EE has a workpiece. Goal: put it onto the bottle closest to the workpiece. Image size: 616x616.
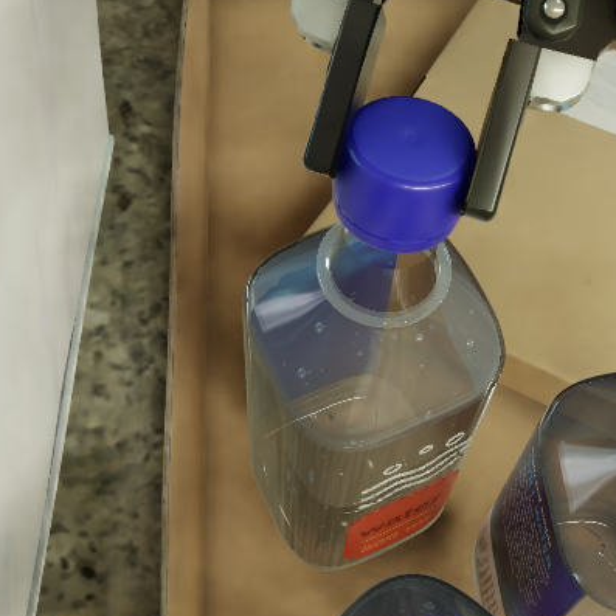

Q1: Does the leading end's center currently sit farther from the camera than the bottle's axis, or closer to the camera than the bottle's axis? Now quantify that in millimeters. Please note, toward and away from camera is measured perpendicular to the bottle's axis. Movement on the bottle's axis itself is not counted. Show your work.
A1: Leading end at (395, 205), bottle at (391, 226)
Gap along the axis ≈ 4.5 mm
Pushed straight on, it lands at (393, 216)
Its miss has a component of 10.0 px farther from the camera
Scale that way ≈ 3.66 px/mm
Offset = 10.0 / 3.66 = 2.7 mm
Answer: 2.7 mm farther
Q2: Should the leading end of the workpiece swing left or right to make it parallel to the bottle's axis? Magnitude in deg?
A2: 2° right
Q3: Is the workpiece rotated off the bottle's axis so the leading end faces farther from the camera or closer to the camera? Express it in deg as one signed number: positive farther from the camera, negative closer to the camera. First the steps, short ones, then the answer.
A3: Leading end at (395, 205)
20 mm back along its center line: (410, 143)
If it were straight, that would be at (404, 155)
The difference has a component of 12.7 px farther from the camera
At about 3.8 px/mm, that's 12.7 / 3.8 = 3.3 mm
Its top leans asin(3.3 / 20) = 9° that way, so its leading end points closer to the camera
Answer: -9
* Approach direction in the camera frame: [-0.08, 0.49, 0.86]
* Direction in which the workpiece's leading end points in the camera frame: [-0.15, 0.62, 0.77]
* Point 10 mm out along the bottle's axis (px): (395, 202)
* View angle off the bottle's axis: 32°
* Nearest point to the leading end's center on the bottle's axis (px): (393, 215)
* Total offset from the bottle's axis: 2.7 mm
